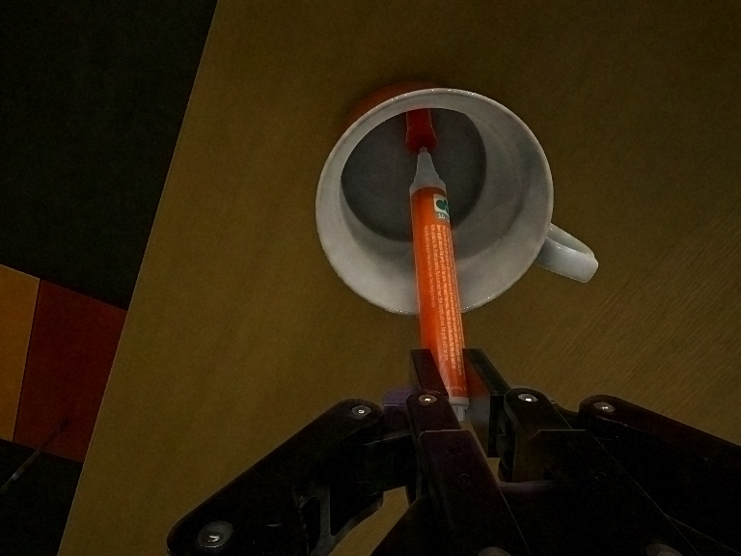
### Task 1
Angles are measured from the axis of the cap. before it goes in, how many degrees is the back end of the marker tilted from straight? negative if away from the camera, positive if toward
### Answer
+4°
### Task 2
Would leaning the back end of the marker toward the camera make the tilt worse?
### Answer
Yes
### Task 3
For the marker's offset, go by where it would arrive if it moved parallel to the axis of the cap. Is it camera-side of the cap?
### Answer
Yes.
